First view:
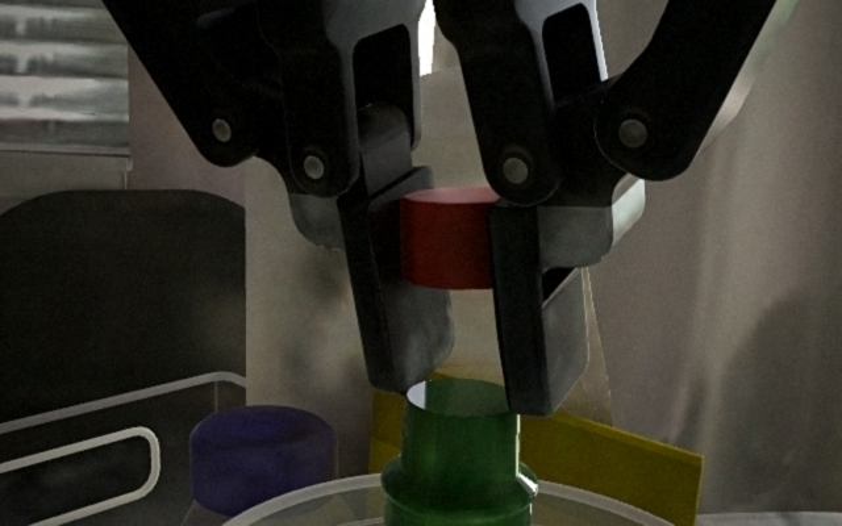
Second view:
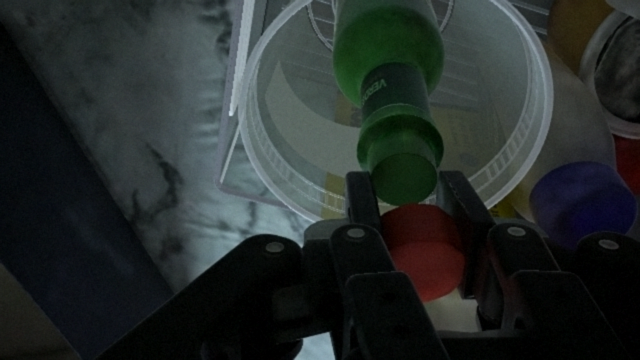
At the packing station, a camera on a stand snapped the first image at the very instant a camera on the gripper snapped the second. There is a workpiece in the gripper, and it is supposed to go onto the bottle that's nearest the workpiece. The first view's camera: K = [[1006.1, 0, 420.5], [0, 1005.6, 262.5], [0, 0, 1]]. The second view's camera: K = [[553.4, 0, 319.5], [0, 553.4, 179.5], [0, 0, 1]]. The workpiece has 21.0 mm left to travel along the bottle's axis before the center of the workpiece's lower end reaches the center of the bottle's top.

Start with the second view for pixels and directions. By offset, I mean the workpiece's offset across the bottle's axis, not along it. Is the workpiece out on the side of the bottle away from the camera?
Yes
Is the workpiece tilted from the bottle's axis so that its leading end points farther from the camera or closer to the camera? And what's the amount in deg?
0°
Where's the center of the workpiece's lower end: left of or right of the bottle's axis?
right
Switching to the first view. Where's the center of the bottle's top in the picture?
(463, 396)
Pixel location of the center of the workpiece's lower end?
(470, 275)
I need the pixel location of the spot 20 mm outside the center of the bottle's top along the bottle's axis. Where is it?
(469, 285)
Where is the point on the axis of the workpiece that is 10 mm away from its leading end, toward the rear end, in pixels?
(469, 219)
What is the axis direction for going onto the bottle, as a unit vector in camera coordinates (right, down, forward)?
[-0.04, 0.98, 0.21]
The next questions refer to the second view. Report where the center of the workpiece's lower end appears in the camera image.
(412, 235)
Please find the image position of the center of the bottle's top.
(403, 181)
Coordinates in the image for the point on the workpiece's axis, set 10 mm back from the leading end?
(418, 261)
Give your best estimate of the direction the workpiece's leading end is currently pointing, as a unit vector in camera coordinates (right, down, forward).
[-0.03, -0.59, 0.81]
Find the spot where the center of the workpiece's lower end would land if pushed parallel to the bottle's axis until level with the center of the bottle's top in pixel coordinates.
(406, 188)
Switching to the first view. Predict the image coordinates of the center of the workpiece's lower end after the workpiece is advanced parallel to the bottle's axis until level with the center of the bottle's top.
(464, 390)
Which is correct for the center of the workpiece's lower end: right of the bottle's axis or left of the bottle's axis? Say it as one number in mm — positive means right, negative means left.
0.1
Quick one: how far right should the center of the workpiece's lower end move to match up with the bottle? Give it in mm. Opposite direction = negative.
-0.1
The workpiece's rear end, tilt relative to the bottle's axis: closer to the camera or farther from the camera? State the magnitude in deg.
1° farther
